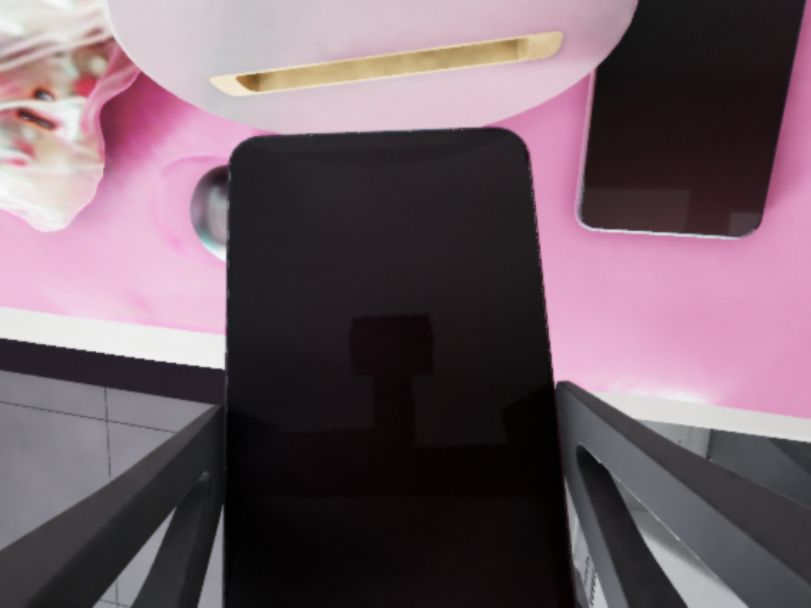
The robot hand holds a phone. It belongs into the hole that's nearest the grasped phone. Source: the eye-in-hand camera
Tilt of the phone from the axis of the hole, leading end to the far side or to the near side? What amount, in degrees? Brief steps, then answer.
If it were straight, the phone would be seen about 71° from end-on
It's seen about 64° from end-on
Its tail end leans 71 - 64 = 7° to the near side, so its leading end points to the far side
=> far side, 7°

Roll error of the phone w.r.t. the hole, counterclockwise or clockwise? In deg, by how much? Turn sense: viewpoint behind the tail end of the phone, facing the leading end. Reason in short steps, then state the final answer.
Across its leading end, its midline runs from (247, 139) to (510, 130)
Matched to the hole, that would run from (257, 149) to (515, 117)
So it's rolled about 11° clockwise
=> clockwise, 11°

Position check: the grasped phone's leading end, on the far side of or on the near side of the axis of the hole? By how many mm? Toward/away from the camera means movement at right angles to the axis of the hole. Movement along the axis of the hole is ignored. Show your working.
Leading end at (380, 134), hole at (378, 67)
Gap along the axis ≈ 20.3 mm
Pushed straight in, it lands at (377, 62)
Its miss has a component of 5.3 px to the near side
Scale that way ≈ 1.78 px/mm
Offset = 5.3 / 1.78 = 3.0 mm
=> near side, 3.0 mm
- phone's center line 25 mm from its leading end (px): (384, 222)
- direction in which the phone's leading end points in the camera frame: [-0.05, -0.99, 0.16]
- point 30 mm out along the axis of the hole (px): (382, 171)
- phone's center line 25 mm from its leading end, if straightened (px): (384, 224)
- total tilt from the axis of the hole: 7°
